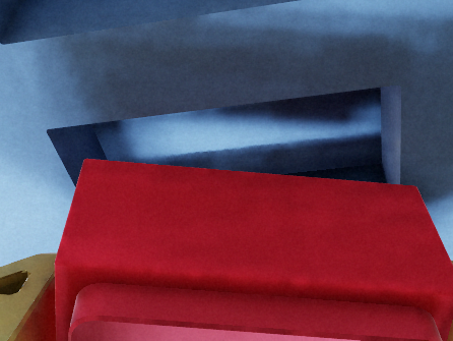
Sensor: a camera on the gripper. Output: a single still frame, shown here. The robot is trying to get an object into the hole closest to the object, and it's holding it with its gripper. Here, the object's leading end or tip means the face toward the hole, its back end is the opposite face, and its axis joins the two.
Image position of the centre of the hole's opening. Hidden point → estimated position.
[235, 184]
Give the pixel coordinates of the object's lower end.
[238, 253]
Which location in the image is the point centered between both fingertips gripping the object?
[237, 280]
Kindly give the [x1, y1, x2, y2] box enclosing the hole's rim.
[45, 84, 401, 257]
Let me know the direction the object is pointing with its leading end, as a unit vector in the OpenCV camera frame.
[0.02, -0.46, 0.89]
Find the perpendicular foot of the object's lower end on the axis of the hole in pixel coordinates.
[236, 228]
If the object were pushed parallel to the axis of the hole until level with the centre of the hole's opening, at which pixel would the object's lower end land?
[237, 209]
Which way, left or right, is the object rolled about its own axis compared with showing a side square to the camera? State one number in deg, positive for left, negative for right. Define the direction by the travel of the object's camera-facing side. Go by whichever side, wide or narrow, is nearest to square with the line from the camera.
-10
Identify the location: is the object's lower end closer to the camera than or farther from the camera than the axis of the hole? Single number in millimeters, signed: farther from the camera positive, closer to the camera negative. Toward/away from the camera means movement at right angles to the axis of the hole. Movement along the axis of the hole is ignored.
+7
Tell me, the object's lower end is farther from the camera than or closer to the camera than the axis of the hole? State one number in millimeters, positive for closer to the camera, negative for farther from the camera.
-7
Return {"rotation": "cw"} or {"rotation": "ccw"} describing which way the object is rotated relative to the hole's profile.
{"rotation": "cw"}
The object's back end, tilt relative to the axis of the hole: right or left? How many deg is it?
right, 1°
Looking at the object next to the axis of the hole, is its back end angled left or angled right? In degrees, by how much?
right, 1°
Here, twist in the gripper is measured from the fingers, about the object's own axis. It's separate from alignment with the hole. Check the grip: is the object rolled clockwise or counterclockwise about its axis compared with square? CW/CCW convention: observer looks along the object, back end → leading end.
clockwise
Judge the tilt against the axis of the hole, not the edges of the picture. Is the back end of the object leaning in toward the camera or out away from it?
toward
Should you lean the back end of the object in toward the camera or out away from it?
away
